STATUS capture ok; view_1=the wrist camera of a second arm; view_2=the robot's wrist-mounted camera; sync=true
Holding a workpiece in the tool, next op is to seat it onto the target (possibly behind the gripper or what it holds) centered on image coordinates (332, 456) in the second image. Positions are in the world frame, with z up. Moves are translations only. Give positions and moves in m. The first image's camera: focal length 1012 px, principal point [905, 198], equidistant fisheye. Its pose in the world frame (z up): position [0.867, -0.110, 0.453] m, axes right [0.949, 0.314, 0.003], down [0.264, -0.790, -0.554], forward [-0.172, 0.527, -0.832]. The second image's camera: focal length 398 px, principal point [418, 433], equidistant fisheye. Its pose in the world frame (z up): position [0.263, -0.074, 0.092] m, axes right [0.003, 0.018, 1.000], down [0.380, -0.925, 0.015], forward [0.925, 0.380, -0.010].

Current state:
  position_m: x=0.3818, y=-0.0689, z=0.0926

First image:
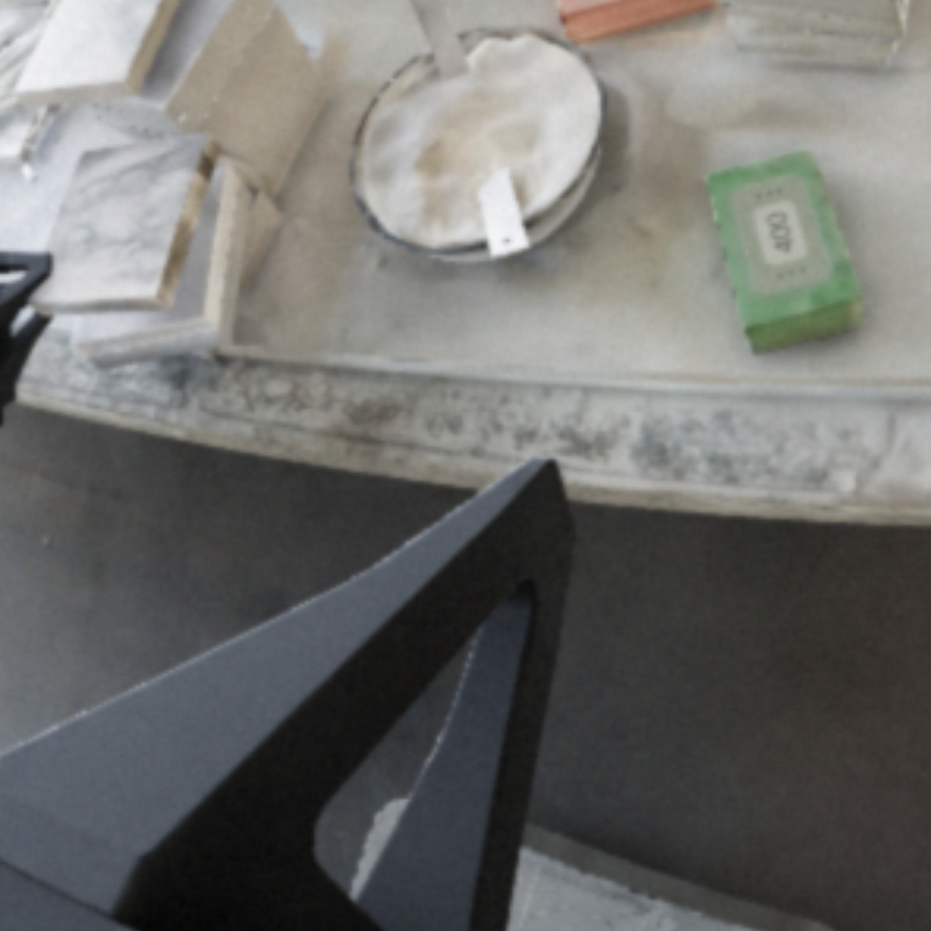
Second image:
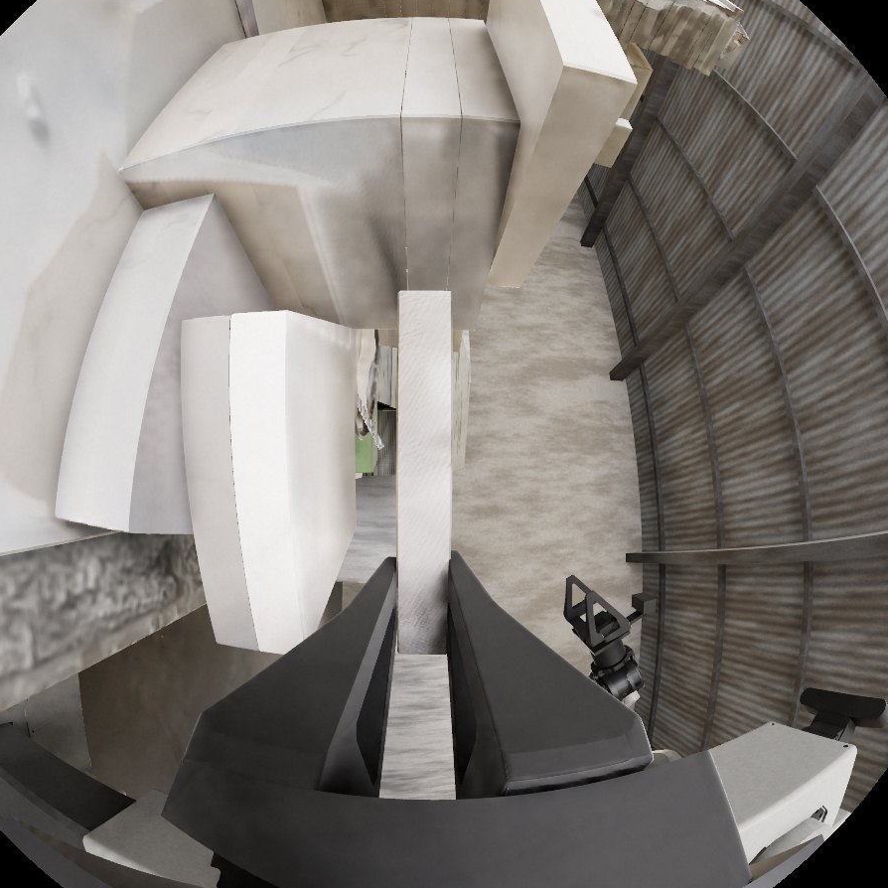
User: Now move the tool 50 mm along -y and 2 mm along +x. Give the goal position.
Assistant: x=0.3838, y=-0.1189, z=0.0926
